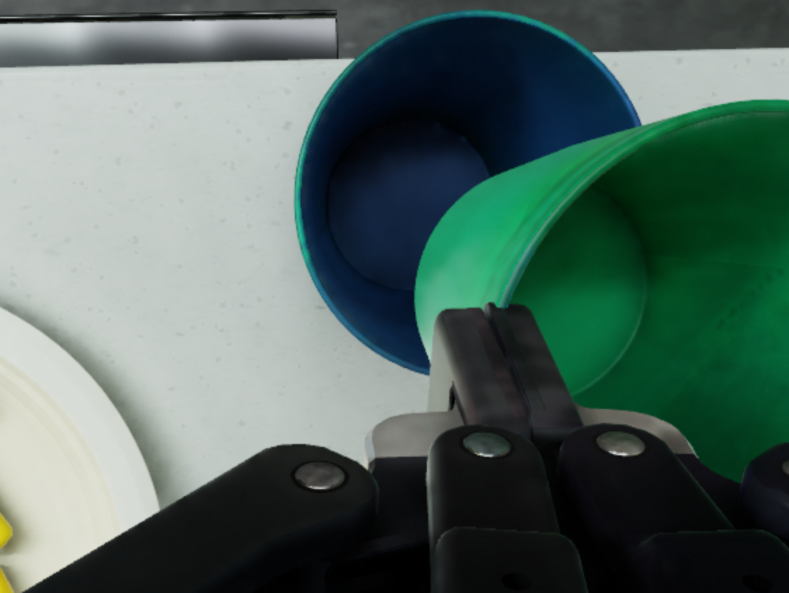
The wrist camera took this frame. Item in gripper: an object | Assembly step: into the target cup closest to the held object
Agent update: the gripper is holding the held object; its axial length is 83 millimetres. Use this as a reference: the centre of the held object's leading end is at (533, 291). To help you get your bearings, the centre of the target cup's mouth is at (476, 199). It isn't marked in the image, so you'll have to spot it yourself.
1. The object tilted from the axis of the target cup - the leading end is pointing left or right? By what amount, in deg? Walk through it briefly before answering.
Leading end at (533, 291)
50 mm back along its center line: (640, 338)
If it were straight, that would be at (616, 307)
The difference has a component of 26.8 px right
At about 5.81 px/mm, that's 26.8 / 5.81 = 4.6 mm
Its rear end leans asin(4.6 / 50) = 5° that way, so its leading end points left
Final answer: Left, 5 degrees
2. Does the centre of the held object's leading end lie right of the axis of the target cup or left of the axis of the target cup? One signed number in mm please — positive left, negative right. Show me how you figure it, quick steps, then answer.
Leading end at (533, 291), target cup at (476, 199)
Gap along the axis ≈ 12.1 mm
Pushed straight in, it lands at (517, 288)
Its miss has a component of 43.1 px right
Scale that way ≈ 4.54 px/mm
Offset = 43.1 / 4.54 = 9.5 mm
Final answer: -9.5
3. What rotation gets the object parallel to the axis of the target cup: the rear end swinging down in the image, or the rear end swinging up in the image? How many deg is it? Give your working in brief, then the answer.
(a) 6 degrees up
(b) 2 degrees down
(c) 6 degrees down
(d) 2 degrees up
Leading end at (533, 291)
50 mm back along its center line: (640, 338)
If it were straight, that would be at (616, 307)
The difference has a component of 31.9 px down in the image
At about 5.97 px/mm, that's 31.9 / 5.97 = 5.3 mm
Its rear end leans asin(5.3 / 50) = 6° that way, so its leading end points up in the image
Final answer: a
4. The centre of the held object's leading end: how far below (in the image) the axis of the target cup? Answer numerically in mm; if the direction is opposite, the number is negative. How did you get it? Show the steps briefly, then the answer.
Leading end at (533, 291), target cup at (476, 199)
Gap along the axis ≈ 12.1 mm
Pushed straight in, it lands at (517, 288)
Its miss has a component of 88.5 px down in the image
Scale that way ≈ 4.67 px/mm
Offset = 88.5 / 4.67 = 19.0 mm
Final answer: 19.0
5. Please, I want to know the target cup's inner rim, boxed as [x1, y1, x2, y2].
[300, 16, 648, 375]
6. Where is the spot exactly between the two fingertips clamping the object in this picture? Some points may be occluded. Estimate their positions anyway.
(479, 370)
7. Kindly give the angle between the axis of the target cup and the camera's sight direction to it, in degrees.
13 degrees
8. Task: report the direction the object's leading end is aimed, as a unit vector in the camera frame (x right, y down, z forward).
[-0.17, -0.25, 0.95]
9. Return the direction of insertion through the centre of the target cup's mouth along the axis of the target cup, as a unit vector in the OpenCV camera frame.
[-0.08, -0.15, 0.99]
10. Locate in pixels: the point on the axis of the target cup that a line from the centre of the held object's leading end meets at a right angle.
(490, 198)
